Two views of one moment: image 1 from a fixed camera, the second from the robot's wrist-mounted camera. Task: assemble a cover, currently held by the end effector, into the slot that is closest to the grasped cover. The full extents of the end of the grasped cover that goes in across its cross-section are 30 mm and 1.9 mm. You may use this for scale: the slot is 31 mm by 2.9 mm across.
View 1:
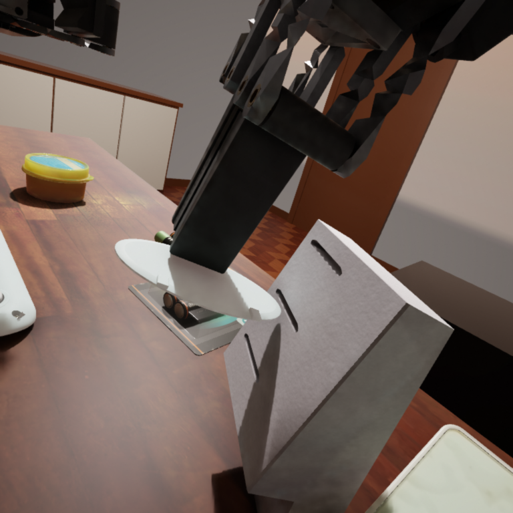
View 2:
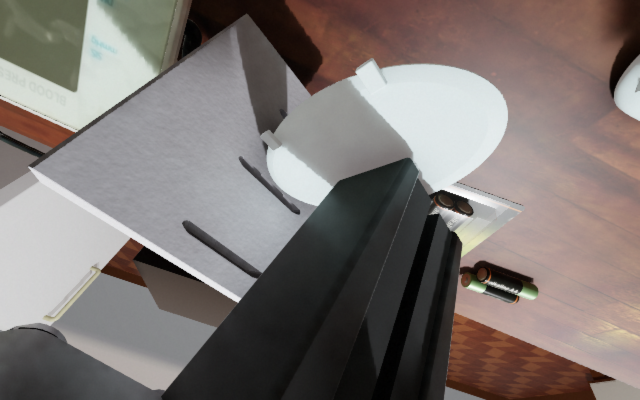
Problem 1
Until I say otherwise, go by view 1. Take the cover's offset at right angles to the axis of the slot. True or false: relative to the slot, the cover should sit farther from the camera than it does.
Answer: False
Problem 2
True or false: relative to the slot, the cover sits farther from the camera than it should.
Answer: True
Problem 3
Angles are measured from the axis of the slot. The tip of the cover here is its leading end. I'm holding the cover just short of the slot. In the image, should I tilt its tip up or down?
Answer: Down
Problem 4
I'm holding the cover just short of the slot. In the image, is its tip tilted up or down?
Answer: Up
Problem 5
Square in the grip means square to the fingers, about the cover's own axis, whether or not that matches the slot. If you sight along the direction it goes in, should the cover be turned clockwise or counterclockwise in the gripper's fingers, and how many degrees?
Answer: Clockwise, 6 degrees
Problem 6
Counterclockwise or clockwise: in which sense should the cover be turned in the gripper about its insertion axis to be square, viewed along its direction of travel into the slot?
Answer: Clockwise
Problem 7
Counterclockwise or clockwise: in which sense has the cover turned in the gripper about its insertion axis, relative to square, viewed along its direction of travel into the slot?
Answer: Counterclockwise
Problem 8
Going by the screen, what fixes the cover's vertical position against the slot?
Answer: Bring it higher
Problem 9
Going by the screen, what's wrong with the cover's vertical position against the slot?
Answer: It's low
